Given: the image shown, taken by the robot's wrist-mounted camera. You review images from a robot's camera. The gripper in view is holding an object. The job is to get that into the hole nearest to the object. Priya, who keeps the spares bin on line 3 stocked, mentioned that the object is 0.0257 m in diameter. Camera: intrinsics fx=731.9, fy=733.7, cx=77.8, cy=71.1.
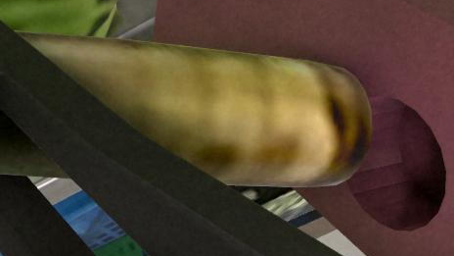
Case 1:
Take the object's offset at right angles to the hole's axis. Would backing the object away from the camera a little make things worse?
Yes

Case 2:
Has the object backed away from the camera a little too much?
Yes

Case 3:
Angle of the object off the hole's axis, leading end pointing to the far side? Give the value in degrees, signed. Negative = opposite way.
4

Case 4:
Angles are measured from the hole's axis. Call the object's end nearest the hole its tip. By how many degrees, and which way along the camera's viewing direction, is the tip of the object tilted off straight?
4° away from the camera

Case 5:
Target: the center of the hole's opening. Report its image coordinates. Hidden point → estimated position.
[388, 163]

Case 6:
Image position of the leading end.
[333, 125]

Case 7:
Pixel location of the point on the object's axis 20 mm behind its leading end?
[255, 120]

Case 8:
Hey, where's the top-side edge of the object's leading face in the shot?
[327, 70]

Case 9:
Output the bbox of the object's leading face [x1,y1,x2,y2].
[296, 69, 377, 182]

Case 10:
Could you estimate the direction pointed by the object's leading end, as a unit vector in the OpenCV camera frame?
[0.92, 0.09, 0.39]

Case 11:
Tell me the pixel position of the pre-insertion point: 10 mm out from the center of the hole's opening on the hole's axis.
[349, 172]

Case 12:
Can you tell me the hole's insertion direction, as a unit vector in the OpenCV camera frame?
[0.92, -0.13, 0.38]

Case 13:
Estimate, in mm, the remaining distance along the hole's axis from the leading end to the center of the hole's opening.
4.8 mm

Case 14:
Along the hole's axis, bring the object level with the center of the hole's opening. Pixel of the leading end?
[351, 122]

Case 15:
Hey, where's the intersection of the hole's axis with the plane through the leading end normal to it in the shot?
[370, 167]
